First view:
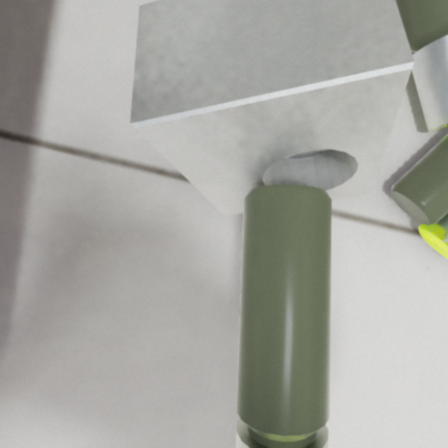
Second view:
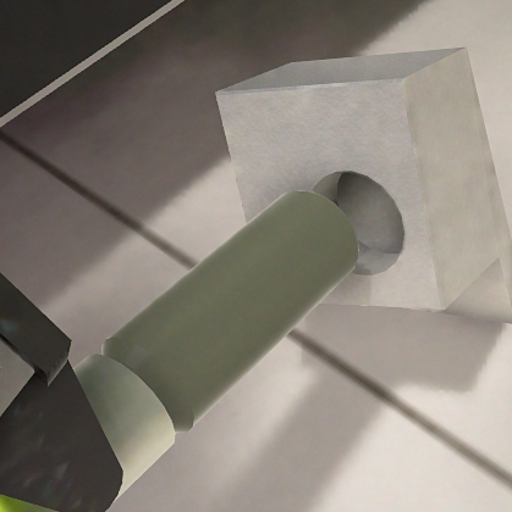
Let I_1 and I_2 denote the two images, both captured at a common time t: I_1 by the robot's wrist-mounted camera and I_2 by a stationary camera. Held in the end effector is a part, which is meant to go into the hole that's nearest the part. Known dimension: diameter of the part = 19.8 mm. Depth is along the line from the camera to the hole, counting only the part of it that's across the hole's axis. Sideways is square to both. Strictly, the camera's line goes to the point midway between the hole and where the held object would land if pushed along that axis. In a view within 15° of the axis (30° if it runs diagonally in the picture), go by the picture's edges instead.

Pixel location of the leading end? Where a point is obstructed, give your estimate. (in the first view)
(287, 192)

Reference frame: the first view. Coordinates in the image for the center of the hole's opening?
(309, 175)

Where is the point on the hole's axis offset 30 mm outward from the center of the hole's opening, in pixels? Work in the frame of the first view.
(328, 310)

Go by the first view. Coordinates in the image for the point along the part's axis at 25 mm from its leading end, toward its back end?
(284, 303)

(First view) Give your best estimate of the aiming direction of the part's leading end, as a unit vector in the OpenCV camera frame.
[0.03, -1.00, 0.09]

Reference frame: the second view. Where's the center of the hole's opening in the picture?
(354, 224)

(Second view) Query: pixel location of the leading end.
(321, 229)

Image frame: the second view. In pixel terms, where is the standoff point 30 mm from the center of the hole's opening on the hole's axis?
(263, 287)

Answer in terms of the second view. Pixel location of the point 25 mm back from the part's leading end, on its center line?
(236, 306)

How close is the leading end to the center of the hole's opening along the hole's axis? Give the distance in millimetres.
3.5 mm

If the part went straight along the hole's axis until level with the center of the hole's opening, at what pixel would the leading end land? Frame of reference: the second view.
(331, 222)

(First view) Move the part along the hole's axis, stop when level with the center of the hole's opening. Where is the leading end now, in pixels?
(285, 178)

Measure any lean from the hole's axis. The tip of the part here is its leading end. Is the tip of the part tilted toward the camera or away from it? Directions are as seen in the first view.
toward

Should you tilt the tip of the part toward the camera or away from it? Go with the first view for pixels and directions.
away

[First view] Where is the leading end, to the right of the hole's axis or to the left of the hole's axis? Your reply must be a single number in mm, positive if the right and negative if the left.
-5.4

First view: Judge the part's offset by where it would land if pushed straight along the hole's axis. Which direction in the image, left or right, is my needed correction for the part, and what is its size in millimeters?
Right, 5.4 mm

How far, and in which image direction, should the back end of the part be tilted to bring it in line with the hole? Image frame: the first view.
8.2° to the right

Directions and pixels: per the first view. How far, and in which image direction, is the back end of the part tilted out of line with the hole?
8.2° to the left

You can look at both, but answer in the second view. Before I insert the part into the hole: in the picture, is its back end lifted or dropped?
Dropped

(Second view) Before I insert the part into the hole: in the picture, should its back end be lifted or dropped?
Lifted
